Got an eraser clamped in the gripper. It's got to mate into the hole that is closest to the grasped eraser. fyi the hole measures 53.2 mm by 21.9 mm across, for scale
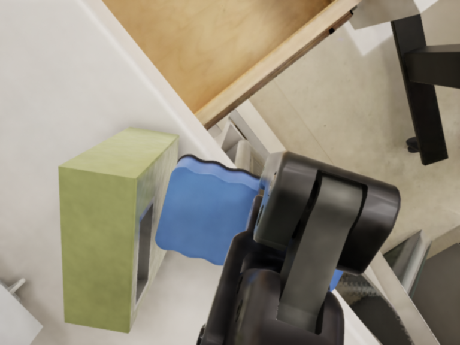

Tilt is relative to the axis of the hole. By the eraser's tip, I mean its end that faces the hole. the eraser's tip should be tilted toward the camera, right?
no
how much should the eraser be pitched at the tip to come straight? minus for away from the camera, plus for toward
-6°
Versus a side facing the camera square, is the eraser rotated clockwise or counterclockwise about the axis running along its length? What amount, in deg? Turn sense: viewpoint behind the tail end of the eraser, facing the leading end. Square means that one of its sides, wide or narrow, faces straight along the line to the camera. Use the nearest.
Counterclockwise, 27 degrees
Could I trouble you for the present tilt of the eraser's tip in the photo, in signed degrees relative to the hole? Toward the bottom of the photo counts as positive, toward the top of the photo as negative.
-6°
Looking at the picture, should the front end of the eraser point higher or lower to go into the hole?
lower
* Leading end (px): (166, 198)
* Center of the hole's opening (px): (144, 254)
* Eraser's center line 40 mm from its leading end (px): (234, 218)
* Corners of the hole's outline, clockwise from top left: (153, 202), (147, 280), (135, 306), (140, 221)
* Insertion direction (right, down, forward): [-0.99, -0.16, 0.02]
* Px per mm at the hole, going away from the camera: 0.5
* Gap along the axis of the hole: 6.3 mm
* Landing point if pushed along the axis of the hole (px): (155, 196)
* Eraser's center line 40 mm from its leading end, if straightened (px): (236, 210)
